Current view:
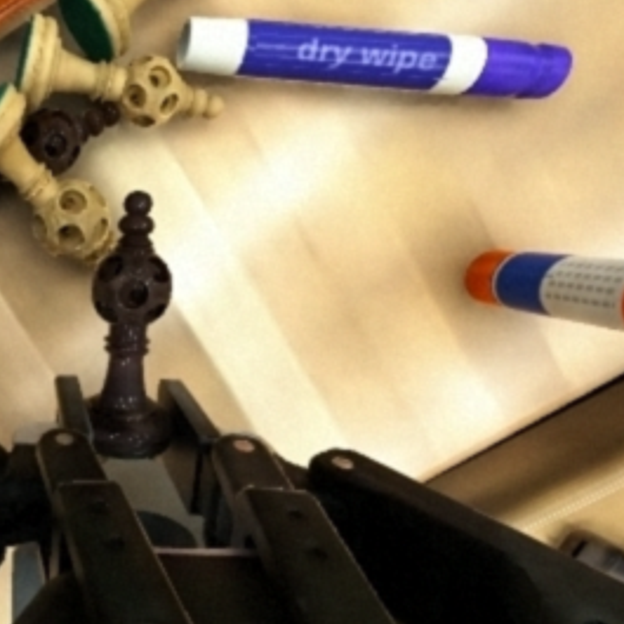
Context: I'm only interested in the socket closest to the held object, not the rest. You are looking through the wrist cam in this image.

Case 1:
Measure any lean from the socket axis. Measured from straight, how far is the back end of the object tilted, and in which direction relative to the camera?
3°, toward the camera
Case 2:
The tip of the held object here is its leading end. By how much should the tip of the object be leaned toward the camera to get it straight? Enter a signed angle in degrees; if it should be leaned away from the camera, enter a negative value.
3°
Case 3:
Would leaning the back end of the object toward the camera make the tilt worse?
Yes
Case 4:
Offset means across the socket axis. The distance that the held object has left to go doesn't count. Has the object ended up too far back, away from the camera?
Yes
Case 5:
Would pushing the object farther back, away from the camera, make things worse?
Yes
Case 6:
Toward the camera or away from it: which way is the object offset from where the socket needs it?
Away
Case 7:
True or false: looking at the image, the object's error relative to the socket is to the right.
False
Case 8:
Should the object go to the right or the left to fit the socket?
It should go to the right.
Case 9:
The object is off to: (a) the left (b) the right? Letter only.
a
